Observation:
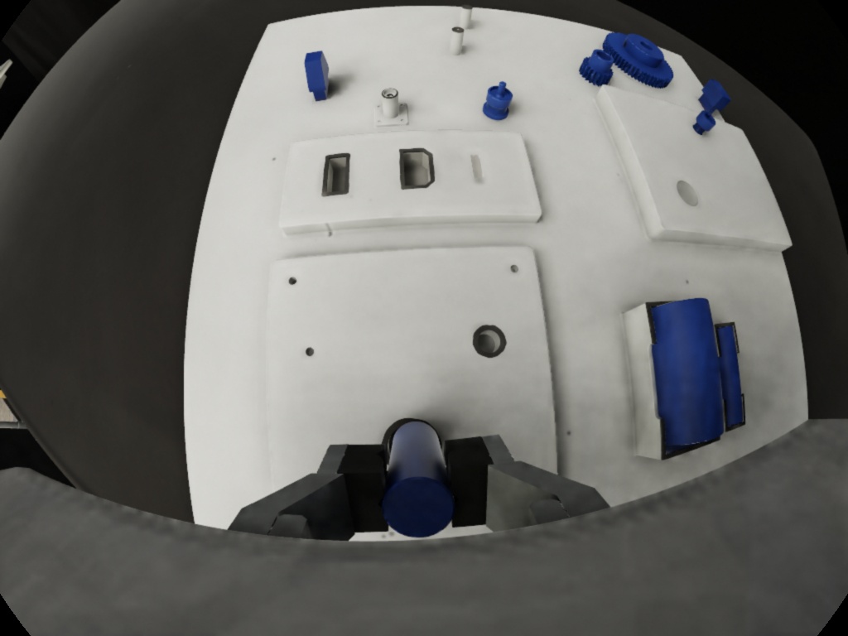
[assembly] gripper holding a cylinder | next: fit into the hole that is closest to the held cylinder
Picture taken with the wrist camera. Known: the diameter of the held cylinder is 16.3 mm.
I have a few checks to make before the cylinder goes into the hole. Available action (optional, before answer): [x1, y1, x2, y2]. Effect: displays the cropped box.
[370, 370, 500, 500]
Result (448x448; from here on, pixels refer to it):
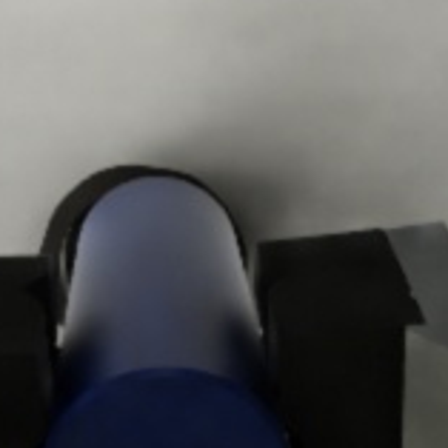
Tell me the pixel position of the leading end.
(157, 250)
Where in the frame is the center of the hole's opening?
(143, 267)
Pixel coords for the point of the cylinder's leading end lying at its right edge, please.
(235, 249)
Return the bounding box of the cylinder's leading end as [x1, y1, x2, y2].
[78, 175, 235, 321]
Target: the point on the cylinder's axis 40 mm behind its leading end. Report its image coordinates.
(164, 416)
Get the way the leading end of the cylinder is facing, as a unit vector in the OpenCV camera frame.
[-0.04, 0.04, 1.00]
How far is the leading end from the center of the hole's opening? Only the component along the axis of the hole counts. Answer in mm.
Unclear from nearly end-on: roughly 0 to 6 mm. A side view would help.
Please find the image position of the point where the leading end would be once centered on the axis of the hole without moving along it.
(143, 271)
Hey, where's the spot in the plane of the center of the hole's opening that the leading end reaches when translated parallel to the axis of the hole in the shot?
(157, 246)
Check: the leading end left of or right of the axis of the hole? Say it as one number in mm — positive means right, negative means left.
1.4
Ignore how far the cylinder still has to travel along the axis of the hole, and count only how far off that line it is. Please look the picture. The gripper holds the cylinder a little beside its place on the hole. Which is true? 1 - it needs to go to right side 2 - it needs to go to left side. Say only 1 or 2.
2
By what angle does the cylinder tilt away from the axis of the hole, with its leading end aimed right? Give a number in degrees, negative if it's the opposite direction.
0
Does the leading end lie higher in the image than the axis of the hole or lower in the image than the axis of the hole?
higher
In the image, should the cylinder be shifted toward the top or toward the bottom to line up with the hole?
Toward the bottom
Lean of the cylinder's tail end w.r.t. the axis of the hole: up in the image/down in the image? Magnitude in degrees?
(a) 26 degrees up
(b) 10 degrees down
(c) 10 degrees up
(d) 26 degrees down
b
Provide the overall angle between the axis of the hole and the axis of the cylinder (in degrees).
10 degrees
